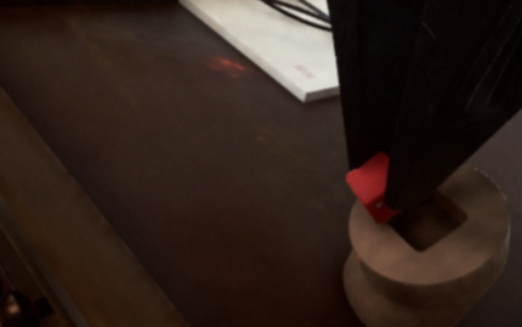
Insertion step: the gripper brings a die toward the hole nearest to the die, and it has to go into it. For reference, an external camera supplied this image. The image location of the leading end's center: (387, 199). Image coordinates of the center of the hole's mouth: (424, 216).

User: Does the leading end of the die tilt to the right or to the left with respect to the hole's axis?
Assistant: right
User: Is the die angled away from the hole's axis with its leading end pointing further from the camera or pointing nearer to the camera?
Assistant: further
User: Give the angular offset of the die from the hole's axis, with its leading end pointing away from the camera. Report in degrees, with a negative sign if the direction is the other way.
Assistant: 6
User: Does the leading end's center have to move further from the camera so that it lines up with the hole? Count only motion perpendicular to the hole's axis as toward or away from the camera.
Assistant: no
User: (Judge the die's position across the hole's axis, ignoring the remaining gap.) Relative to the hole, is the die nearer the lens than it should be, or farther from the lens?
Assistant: Farther
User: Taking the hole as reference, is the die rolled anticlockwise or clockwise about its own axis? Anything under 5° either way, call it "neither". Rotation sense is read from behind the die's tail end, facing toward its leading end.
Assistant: clockwise
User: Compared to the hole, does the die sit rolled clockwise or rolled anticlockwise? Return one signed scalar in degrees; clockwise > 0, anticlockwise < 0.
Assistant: 10
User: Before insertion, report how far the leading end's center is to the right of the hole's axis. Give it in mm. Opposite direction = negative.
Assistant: -10
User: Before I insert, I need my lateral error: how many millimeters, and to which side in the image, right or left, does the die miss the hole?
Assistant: 10 mm, left
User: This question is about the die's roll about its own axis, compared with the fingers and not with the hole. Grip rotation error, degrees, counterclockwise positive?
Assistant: -11°
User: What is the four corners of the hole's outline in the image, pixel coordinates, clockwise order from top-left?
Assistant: (380, 216), (428, 182), (472, 217), (419, 254)
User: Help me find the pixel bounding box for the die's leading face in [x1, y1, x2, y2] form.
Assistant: [358, 173, 418, 227]
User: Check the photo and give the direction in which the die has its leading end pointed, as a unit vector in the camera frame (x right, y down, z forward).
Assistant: [0.47, 0.44, 0.77]
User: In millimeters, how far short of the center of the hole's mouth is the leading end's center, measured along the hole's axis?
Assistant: 2 mm
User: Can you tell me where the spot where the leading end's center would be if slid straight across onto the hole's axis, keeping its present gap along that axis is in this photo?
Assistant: (423, 213)
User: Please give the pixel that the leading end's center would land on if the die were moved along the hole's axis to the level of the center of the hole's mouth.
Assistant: (388, 203)
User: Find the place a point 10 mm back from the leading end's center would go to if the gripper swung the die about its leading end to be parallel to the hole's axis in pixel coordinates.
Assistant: (381, 179)
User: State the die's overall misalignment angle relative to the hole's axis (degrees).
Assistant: 11°
